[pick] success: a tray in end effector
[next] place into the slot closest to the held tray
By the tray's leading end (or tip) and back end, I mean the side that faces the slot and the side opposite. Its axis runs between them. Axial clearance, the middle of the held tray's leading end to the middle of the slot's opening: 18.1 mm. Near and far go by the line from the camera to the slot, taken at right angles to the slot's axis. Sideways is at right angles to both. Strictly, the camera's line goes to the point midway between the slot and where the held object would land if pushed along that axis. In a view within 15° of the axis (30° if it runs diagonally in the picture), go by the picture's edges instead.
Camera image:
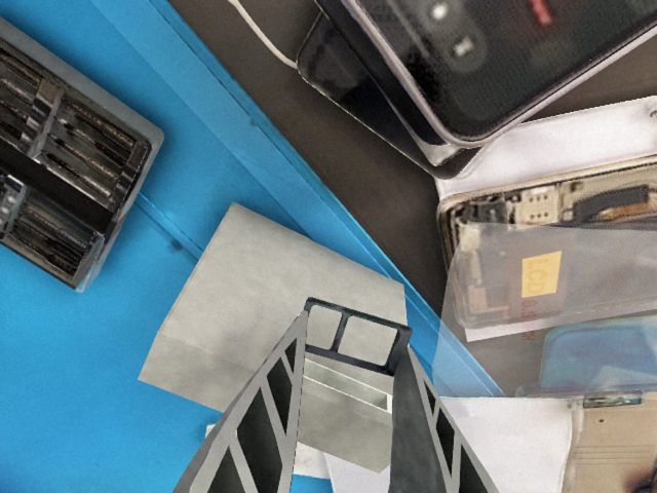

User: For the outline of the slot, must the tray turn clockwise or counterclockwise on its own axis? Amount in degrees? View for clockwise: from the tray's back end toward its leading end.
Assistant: clockwise, 6.3 degrees
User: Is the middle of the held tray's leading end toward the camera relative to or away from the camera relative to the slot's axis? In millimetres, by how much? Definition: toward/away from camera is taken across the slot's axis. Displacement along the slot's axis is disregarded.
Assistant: toward, 12.2 mm
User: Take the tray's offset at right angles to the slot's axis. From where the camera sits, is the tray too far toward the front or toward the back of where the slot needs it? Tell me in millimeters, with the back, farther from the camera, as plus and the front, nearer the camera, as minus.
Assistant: -12.2 mm
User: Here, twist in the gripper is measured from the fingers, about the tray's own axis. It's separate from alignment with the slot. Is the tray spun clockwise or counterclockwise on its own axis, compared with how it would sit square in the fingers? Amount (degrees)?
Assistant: clockwise, 1.7 degrees
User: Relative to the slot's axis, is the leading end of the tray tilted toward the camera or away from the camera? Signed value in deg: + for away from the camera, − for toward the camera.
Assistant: -23.2
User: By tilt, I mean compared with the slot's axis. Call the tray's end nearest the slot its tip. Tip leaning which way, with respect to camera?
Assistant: Toward the camera.
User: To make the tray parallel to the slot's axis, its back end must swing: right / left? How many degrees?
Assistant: right, 18.3 degrees
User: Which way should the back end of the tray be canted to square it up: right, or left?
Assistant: It should be canted right.
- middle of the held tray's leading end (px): (344, 363)
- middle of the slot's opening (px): (337, 381)
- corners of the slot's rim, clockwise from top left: (287, 351), (387, 394), (387, 411), (284, 367)
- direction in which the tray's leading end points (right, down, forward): [-0.34, 0.94, 0.07]
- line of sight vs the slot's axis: 46.6 degrees
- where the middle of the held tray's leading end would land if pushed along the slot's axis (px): (314, 400)
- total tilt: 29.2 degrees
